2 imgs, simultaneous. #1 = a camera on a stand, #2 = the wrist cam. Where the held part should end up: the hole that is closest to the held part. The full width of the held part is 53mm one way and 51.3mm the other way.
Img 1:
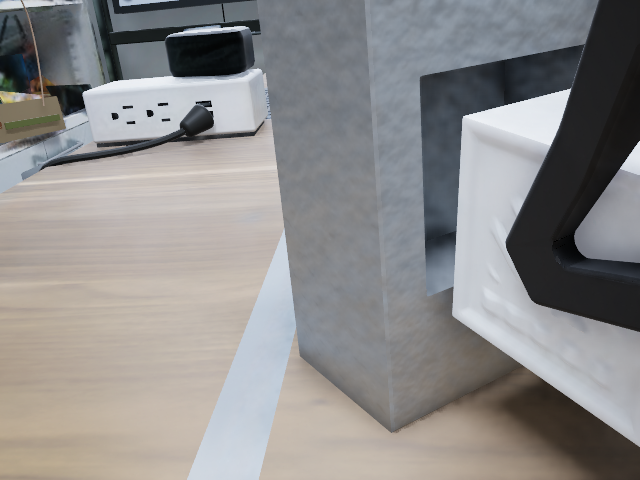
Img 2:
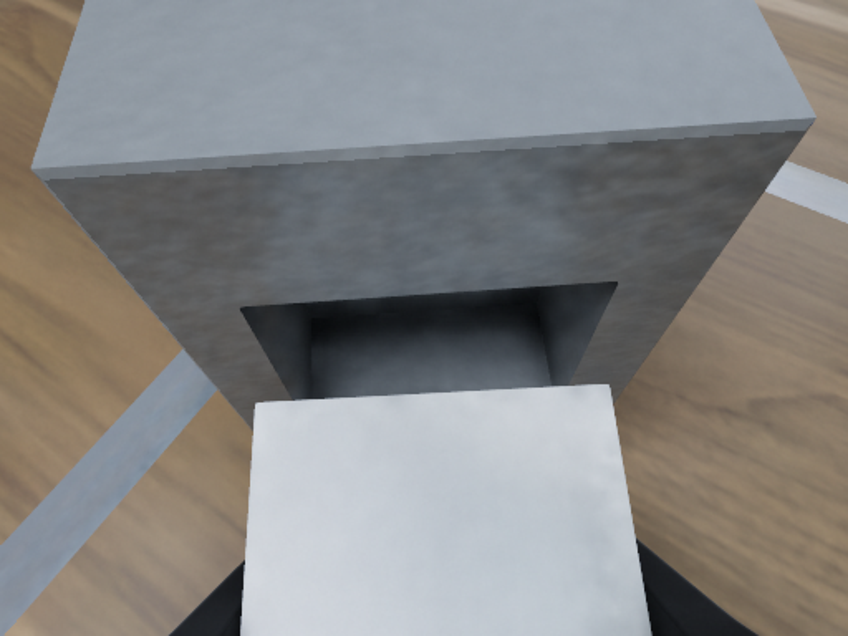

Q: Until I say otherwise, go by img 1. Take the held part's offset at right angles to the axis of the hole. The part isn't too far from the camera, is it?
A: Yes, it is.
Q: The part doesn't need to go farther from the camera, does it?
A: No, it doesn't.
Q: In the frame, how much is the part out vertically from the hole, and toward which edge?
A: 5 mm, toward the bottom edge
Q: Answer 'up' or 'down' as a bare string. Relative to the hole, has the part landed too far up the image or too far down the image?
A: down
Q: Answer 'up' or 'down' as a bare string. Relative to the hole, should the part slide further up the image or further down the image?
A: up
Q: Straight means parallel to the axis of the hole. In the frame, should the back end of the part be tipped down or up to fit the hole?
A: up
